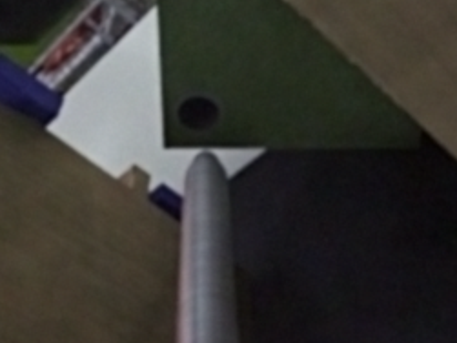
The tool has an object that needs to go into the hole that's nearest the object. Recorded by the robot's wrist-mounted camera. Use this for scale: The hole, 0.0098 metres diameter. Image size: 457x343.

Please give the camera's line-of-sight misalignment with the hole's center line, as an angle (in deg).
40.5°
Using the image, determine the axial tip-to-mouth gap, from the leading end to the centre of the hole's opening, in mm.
20.2 mm
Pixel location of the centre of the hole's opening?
(198, 113)
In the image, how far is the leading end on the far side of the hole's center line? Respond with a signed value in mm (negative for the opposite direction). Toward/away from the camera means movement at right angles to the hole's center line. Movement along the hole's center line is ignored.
-6.0
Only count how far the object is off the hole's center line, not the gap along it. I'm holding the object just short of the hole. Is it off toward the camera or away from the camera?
It's off toward the camera.
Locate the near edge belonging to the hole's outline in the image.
(198, 96)
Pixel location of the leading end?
(205, 160)
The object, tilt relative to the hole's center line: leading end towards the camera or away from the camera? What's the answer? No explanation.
Away
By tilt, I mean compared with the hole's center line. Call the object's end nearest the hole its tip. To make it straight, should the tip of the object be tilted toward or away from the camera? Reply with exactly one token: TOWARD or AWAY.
TOWARD
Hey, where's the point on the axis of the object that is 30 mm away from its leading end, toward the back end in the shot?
(207, 302)
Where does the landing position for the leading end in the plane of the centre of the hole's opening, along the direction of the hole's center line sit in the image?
(206, 92)
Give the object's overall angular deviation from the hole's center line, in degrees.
8.8°
